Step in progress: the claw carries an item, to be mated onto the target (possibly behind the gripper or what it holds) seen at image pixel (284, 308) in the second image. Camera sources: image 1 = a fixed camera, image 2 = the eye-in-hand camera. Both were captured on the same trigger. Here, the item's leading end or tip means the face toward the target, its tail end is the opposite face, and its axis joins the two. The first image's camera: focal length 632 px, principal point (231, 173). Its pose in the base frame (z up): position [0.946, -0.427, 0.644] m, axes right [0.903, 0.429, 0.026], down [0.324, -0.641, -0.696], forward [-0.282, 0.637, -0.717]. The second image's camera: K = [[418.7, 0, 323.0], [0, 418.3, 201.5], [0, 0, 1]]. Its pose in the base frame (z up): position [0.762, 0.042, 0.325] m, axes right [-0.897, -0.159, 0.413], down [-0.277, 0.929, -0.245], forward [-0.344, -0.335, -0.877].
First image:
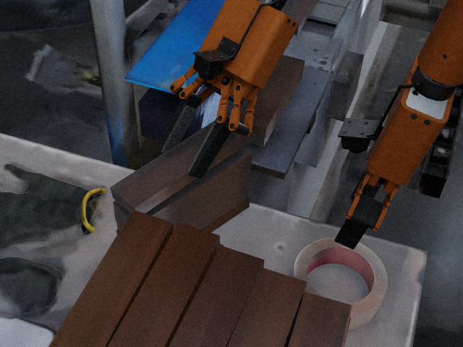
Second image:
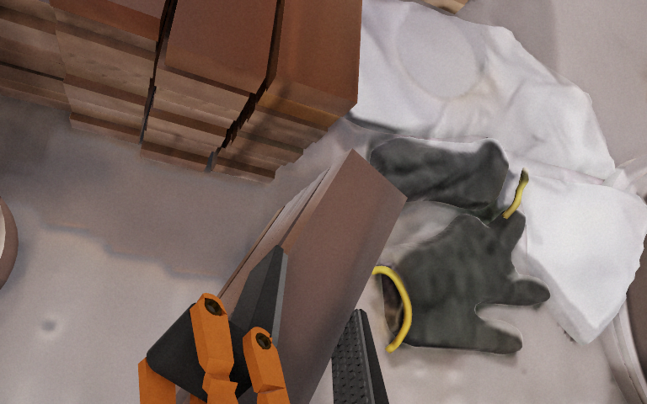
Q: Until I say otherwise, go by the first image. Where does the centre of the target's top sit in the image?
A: (185, 176)

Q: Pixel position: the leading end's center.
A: (185, 168)

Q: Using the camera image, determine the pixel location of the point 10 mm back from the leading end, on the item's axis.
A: (184, 161)

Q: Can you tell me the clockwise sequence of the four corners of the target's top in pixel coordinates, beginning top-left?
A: (112, 201), (228, 133), (253, 153), (136, 225)

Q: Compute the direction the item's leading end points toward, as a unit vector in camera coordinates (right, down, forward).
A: [0.06, 0.71, 0.70]

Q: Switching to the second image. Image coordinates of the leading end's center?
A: (293, 307)

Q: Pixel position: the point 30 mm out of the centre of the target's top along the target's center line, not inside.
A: (304, 307)

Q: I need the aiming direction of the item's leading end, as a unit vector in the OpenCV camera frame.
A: [-0.49, 0.23, 0.84]

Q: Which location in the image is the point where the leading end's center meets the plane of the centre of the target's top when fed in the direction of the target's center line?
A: (283, 307)

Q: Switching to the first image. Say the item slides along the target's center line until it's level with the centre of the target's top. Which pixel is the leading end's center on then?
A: (185, 176)

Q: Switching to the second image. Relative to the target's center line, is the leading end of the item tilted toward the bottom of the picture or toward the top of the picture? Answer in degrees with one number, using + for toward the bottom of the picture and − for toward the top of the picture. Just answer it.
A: -1

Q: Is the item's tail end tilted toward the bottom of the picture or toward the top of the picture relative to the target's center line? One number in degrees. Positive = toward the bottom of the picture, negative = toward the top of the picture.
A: 1

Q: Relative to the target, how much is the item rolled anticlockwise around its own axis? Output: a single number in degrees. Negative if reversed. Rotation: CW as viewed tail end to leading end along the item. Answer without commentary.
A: 1

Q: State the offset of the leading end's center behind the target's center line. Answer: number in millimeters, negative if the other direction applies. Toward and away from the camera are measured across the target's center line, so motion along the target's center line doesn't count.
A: 0

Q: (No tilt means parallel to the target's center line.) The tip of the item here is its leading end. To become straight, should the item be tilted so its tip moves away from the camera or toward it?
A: It should be tilted so its tip moves away from the camera.

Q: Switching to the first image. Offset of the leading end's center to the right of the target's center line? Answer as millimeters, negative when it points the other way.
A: 0
